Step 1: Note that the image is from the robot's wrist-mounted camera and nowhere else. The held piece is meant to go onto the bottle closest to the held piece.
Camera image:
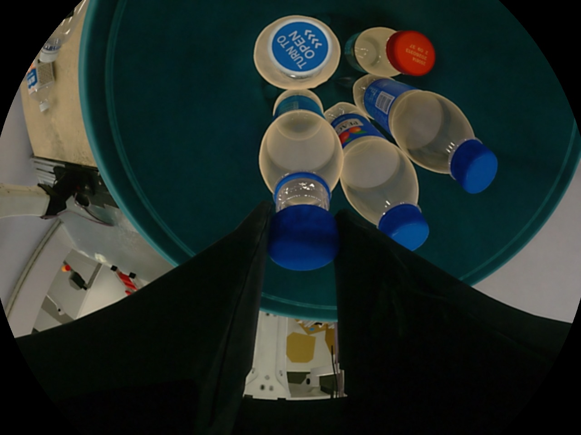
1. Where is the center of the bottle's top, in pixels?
[302, 214]

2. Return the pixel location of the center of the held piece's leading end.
[302, 229]

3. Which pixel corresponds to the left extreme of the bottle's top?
[277, 215]

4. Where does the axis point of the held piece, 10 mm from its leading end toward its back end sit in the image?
[303, 247]

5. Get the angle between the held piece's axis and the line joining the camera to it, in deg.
47.7

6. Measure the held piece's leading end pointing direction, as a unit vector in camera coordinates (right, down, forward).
[0.00, -0.70, 0.72]

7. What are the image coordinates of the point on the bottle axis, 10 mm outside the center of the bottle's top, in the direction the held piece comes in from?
[303, 229]

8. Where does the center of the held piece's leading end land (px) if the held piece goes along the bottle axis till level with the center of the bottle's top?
[302, 211]

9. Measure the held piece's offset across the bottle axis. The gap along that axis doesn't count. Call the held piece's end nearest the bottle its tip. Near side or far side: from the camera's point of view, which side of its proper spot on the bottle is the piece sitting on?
Near side

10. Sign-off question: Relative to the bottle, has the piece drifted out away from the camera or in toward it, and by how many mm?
In toward the camera, 2 mm
